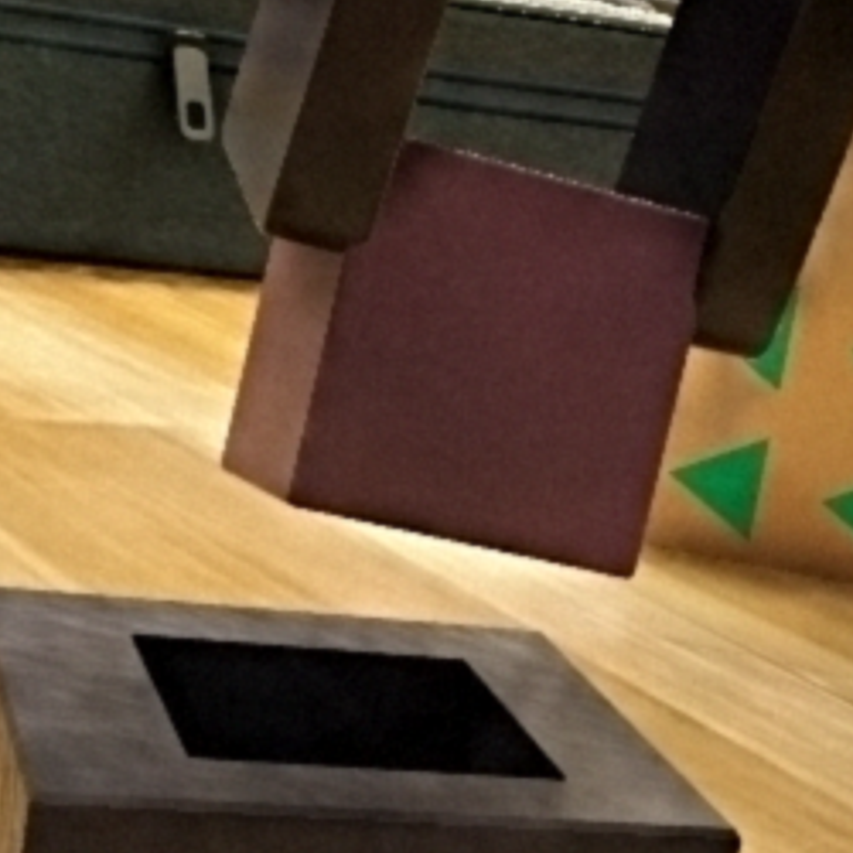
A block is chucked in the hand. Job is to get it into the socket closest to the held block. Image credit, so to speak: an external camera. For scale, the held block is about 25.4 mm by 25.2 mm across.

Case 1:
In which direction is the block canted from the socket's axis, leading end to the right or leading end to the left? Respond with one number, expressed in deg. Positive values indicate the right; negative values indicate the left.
-4
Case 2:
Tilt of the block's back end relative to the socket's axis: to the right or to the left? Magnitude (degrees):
4 degrees right
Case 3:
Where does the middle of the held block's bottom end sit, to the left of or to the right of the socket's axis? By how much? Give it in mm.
3.4 mm right
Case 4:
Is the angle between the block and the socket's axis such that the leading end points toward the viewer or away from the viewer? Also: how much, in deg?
10 degrees toward
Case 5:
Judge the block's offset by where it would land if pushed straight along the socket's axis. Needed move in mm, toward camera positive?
6.5 mm
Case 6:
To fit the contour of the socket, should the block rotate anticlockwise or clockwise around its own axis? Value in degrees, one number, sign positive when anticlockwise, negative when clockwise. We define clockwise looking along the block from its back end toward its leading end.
1
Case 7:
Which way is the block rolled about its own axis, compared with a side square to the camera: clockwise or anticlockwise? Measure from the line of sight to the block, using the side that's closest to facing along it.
Anticlockwise
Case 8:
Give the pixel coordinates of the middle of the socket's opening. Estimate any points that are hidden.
[339, 703]
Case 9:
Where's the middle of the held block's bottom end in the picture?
[417, 522]
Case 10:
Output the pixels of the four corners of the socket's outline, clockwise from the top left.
[129, 633], [464, 659], [568, 780], [188, 758]
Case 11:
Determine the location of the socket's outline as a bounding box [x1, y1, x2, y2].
[129, 633, 568, 780]
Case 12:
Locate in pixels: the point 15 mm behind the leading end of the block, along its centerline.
[465, 322]
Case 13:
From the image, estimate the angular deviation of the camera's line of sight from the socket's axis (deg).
72
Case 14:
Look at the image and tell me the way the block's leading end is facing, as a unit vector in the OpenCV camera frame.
[-0.23, 0.97, 0.02]
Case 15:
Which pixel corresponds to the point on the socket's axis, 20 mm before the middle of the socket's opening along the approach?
[384, 432]
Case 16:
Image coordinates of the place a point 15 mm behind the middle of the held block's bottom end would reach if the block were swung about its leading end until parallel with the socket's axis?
[451, 321]
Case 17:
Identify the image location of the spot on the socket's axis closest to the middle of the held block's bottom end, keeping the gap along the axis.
[367, 536]
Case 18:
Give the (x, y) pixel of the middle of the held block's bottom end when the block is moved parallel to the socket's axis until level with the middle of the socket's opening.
[389, 684]
